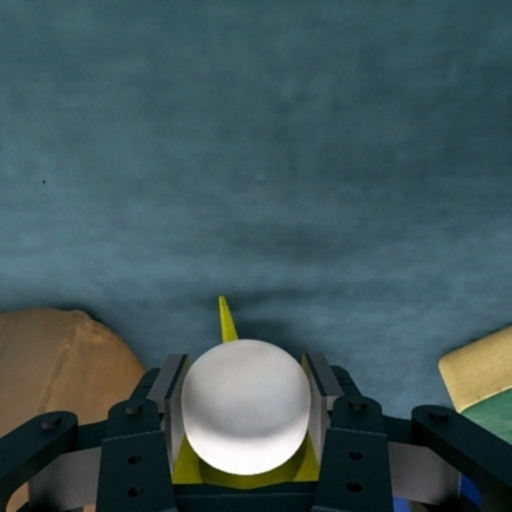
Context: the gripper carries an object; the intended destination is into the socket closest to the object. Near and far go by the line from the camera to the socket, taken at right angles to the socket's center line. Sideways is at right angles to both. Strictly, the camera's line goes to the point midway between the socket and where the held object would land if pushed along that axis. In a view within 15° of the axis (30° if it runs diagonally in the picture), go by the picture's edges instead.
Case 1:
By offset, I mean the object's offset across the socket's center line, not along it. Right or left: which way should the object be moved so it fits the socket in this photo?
left
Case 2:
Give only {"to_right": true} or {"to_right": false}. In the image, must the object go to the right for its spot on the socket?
{"to_right": false}
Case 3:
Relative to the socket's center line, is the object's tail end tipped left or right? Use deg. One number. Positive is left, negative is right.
-14
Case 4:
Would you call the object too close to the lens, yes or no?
No
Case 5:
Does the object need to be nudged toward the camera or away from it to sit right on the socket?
Toward it
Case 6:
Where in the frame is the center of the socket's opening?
[248, 439]
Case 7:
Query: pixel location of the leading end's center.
[246, 412]
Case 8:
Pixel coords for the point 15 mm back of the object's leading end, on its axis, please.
[246, 385]
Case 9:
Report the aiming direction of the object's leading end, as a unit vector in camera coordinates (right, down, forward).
[-0.02, 0.78, 0.62]
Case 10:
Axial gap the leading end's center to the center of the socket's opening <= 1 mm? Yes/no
No
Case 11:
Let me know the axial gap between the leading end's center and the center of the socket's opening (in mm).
15.5 mm
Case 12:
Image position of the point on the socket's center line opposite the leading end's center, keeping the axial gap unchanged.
[237, 419]
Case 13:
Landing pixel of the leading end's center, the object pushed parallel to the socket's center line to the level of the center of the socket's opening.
[256, 432]
